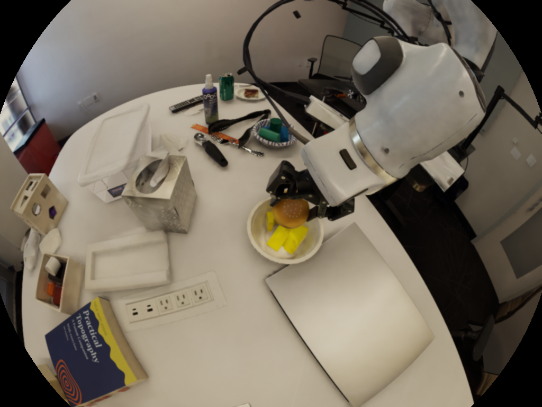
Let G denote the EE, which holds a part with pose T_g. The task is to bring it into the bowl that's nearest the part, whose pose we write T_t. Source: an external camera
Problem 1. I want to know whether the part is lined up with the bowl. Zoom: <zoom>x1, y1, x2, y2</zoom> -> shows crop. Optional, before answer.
<zoom>210, 140, 370, 300</zoom>
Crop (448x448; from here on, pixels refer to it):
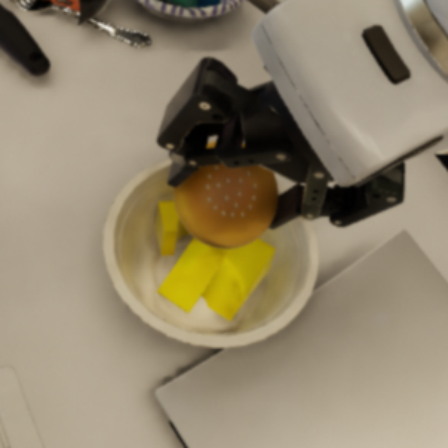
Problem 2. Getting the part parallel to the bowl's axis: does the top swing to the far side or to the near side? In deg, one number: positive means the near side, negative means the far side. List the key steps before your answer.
Leading end at [225, 194]
20 mm back along its center line: [234, 190]
If it were straight, that would be at [230, 177]
The difference has a component of 9.2 px to the near side
At about 1.24 px/mm, that's 9.2 / 1.24 = 7.4 mm
Its top leans asin(7.4 / 20) = 22° that way, so its leading end points to the far side
Final answer: -22
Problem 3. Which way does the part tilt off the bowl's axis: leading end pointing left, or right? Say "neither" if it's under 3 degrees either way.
Left
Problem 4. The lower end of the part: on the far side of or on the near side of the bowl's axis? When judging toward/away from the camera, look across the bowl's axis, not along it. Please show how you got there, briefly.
Leading end at [225, 194], bowl at [213, 240]
Gap along the axis ≈ 27.3 mm
Pushed straight in, it lands at [218, 215]
Its miss has a component of 25.5 px to the far side
Scale that way ≈ 1.2 px/mm
Offset = 25.5 / 1.2 = 21.2 mm
Final answer: Far side
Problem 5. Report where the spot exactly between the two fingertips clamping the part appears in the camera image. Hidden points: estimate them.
[218, 198]
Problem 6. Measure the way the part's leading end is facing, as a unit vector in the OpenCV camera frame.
[-0.21, 0.15, 0.97]
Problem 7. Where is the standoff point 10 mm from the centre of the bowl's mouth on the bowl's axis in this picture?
[216, 233]
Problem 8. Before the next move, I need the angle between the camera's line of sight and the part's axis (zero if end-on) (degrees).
19 degrees
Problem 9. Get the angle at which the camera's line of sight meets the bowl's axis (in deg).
31 degrees
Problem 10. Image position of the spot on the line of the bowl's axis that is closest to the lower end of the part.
[220, 221]
